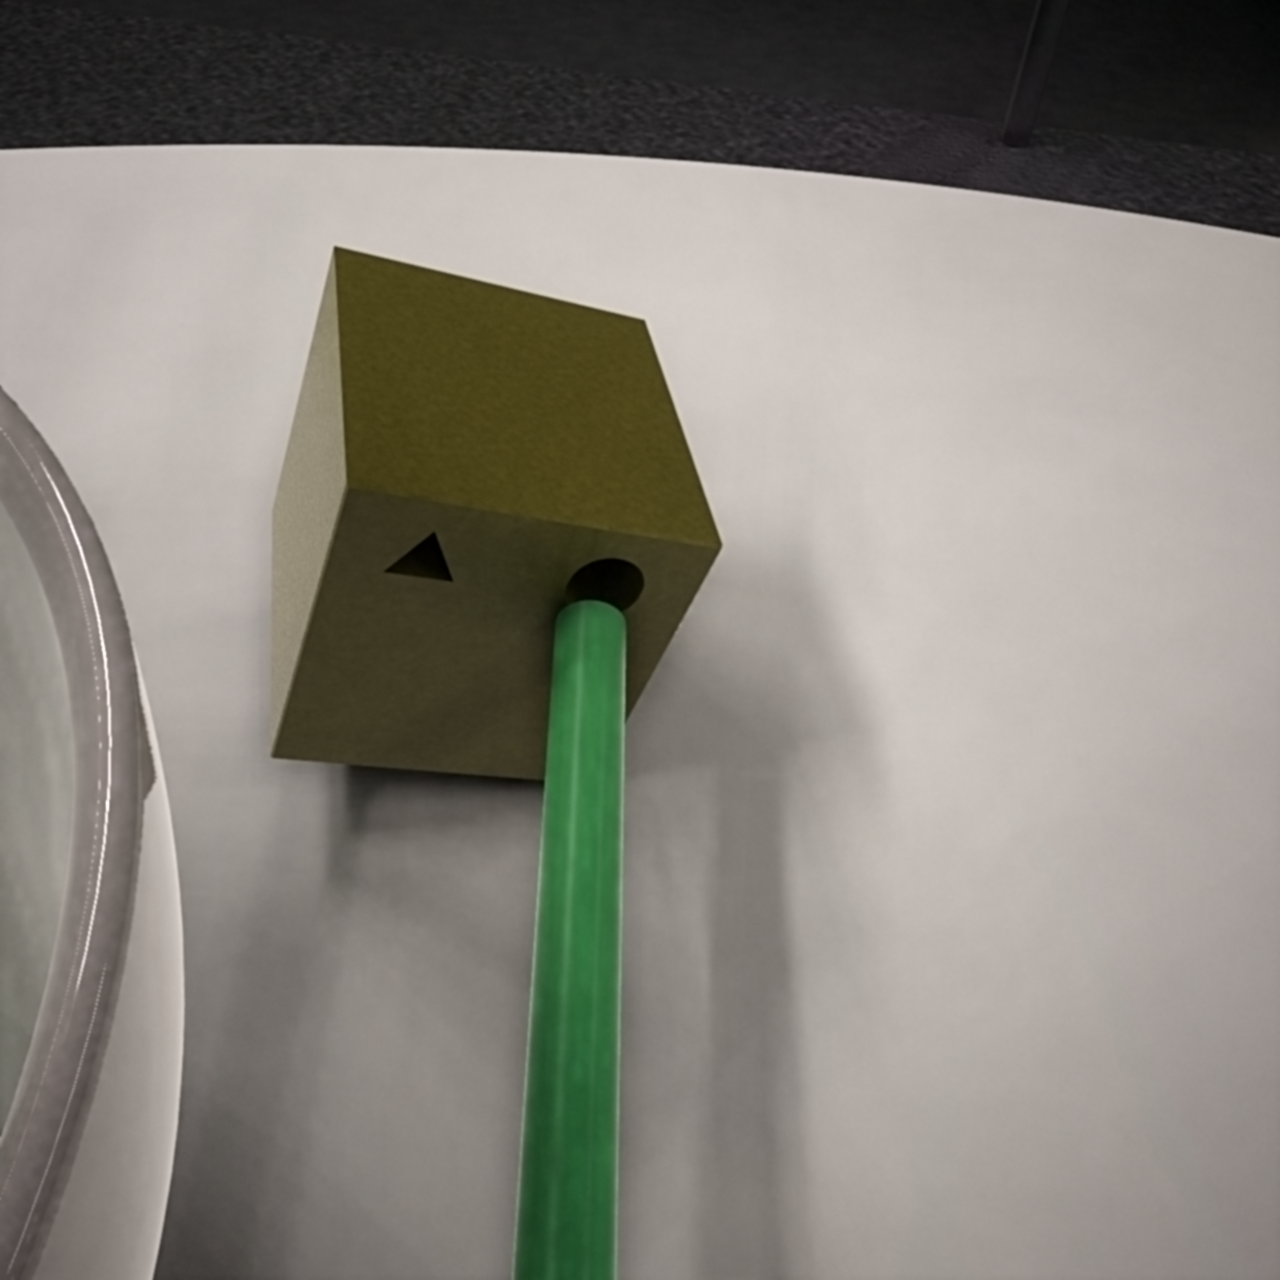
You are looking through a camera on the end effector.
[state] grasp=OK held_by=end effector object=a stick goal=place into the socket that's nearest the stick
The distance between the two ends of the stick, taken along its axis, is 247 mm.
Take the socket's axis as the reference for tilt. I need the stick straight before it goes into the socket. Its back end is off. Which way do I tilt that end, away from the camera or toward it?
Away from the camera.
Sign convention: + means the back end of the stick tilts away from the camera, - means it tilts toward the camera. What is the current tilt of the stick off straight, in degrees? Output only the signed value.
-1.6
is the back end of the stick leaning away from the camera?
no
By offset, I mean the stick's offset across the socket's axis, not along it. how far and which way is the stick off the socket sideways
2.5 mm left
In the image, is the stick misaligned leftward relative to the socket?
Yes
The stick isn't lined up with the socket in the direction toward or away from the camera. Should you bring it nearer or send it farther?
Nearer
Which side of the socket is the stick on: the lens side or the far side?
the far side
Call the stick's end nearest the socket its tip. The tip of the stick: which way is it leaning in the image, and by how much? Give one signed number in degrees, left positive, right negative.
-11.2°
